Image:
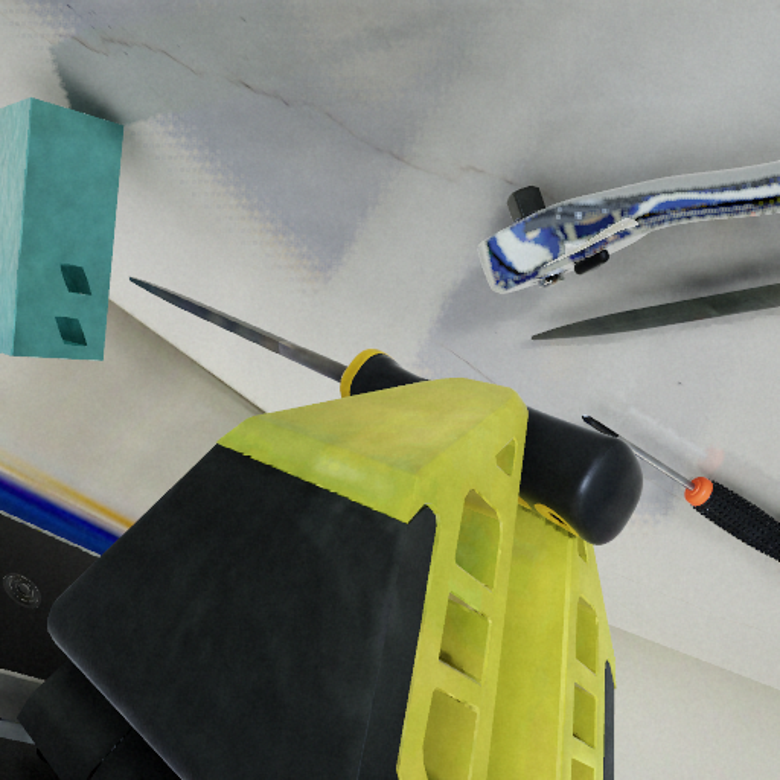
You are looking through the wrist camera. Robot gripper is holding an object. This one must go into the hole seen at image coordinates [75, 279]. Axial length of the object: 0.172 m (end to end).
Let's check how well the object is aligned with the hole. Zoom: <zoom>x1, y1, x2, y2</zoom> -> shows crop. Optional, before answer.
<zoom>0, 160, 160, 320</zoom>
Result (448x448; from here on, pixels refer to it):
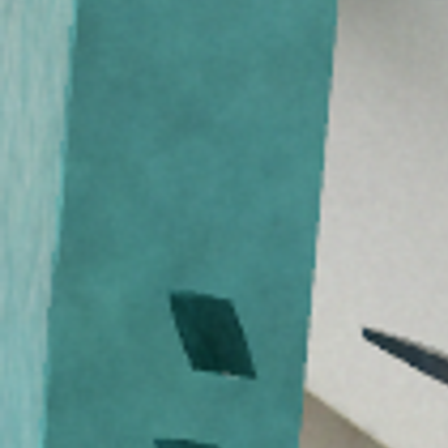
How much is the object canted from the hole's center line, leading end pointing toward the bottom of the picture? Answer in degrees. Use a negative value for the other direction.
-8.5
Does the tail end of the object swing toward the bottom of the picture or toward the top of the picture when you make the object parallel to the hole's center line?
up
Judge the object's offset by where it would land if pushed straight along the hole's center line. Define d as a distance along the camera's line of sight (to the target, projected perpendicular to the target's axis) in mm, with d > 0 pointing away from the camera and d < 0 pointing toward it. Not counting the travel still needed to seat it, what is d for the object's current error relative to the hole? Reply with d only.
7
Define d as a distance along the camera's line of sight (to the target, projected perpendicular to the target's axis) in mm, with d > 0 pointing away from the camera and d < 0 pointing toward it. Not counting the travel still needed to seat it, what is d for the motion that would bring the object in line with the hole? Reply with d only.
-7
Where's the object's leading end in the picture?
(366, 332)
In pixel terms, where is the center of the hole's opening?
(211, 334)
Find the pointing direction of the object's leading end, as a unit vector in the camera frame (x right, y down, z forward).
[-0.67, -0.30, 0.68]
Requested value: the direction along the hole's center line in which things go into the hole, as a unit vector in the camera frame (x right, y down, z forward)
[-0.71, -0.15, 0.68]
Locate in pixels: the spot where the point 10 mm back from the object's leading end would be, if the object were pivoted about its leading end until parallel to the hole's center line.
(409, 336)
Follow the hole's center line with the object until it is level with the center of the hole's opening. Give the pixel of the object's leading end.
(272, 323)
